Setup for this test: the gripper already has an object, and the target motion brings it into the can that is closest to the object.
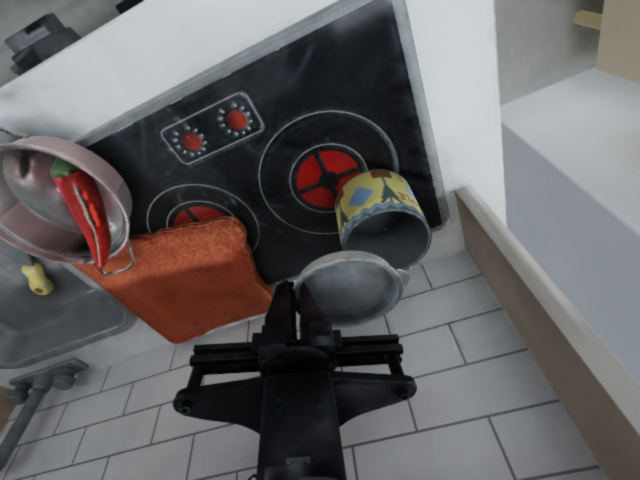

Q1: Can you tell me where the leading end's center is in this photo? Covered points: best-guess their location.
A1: (345, 284)
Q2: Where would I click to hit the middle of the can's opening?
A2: (386, 245)
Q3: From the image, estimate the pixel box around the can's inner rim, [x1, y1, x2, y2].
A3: [345, 211, 428, 274]
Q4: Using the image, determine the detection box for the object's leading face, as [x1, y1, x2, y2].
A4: [296, 250, 393, 311]
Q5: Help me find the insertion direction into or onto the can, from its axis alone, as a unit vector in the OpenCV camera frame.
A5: [-0.07, -0.65, 0.75]
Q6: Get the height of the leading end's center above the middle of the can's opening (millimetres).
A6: 39.8
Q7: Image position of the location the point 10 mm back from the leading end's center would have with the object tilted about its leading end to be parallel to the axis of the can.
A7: (347, 297)
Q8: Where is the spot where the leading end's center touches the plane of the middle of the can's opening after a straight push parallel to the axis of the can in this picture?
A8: (338, 240)
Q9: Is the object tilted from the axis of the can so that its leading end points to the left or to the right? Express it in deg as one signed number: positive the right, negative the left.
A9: 1
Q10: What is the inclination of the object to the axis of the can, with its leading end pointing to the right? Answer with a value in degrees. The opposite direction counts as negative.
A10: 1
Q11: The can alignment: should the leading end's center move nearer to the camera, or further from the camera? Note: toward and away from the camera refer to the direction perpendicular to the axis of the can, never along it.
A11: further
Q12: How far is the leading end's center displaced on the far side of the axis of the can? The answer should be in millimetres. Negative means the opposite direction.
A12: -15.2
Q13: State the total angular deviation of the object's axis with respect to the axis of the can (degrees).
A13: 3
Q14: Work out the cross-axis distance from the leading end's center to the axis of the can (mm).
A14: 35.3
